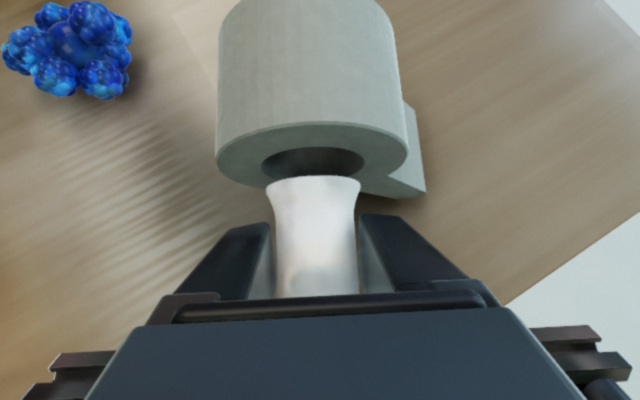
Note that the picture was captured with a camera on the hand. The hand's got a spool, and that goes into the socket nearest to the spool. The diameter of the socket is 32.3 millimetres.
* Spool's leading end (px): (313, 187)
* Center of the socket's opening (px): (312, 167)
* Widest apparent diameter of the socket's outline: 104 px
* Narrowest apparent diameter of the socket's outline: 36 px
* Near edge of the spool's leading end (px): (312, 175)
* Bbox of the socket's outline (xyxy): [260, 146, 364, 182]
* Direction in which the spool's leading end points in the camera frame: [-0.05, -0.98, 0.18]
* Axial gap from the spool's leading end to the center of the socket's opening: 5.9 mm
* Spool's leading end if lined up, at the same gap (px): (313, 185)
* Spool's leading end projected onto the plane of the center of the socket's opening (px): (312, 169)

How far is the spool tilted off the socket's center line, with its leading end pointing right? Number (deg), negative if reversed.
0

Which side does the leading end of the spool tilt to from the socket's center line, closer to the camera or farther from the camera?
Closer

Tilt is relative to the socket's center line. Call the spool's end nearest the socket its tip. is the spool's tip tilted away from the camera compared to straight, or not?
no

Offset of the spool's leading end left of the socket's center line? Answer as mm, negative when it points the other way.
0.2

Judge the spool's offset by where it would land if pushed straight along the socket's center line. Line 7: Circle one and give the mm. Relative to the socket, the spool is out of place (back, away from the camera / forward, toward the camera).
Back, away from the camera, 1.8 mm
